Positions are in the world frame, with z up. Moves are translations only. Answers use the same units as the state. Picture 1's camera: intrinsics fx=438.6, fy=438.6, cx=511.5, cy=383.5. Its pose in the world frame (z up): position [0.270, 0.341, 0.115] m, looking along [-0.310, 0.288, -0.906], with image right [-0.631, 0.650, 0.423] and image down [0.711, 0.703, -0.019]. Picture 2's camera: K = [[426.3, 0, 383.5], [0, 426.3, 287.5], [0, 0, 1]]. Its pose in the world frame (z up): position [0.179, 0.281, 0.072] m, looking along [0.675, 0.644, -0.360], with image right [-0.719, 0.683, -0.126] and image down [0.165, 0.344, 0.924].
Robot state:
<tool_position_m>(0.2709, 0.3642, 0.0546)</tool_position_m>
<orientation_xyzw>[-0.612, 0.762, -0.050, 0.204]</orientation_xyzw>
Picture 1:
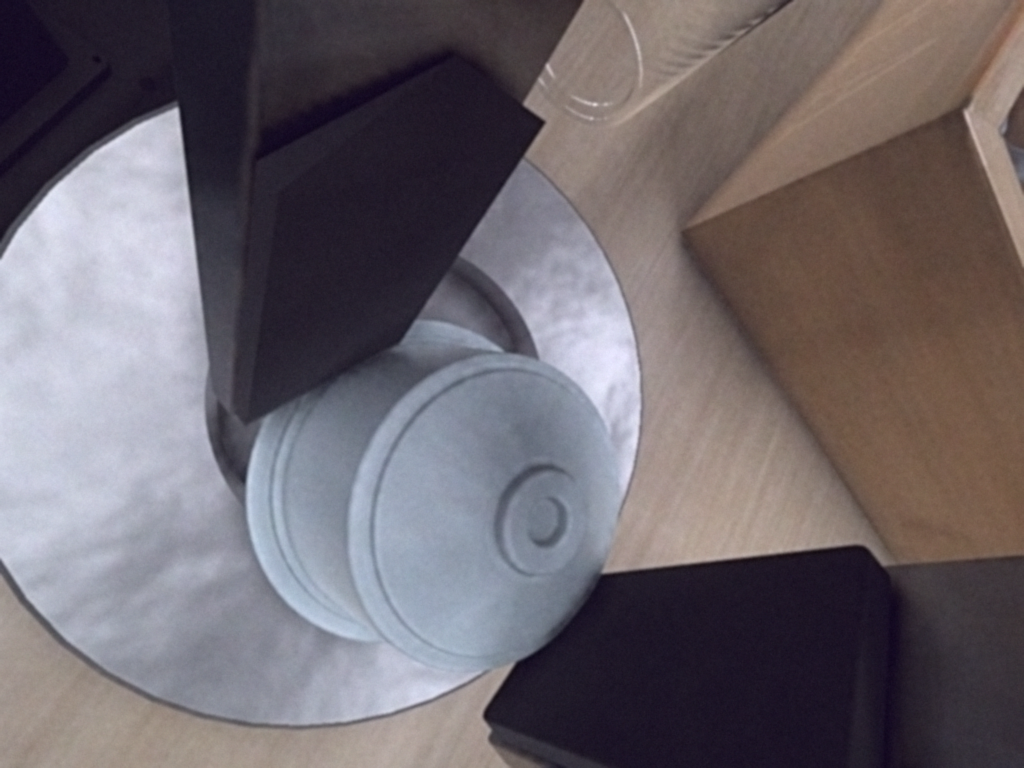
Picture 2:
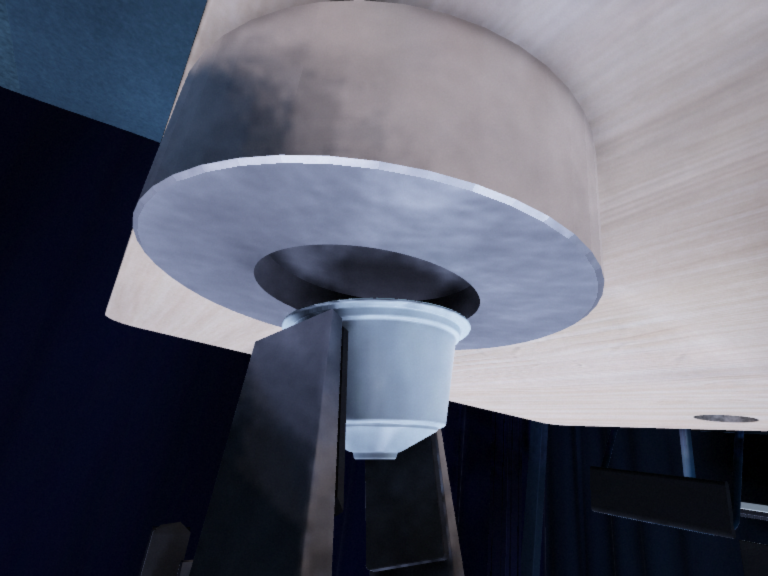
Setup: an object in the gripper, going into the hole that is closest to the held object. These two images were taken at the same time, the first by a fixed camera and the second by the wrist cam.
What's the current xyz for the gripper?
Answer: (0.2709, 0.3642, 0.0546)
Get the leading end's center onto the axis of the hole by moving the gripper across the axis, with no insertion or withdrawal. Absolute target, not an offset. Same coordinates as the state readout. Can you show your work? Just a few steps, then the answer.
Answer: Now at (0.2709, 0.3642, 0.0546)
Move by (-0.0071, -0.0119, 0.0000)
x: 0.2709 - 0.0071 = 0.2638
y: 0.3642 - 0.0119 = 0.3523
z: 0.0546 + 0.0000 = 0.0546
Final answer: (0.2638, 0.3523, 0.0546)
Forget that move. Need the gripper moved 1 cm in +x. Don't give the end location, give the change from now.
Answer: (0.0100, 0.0000, 0.0000)
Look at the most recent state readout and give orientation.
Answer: [-0.612, 0.762, -0.050, 0.204]
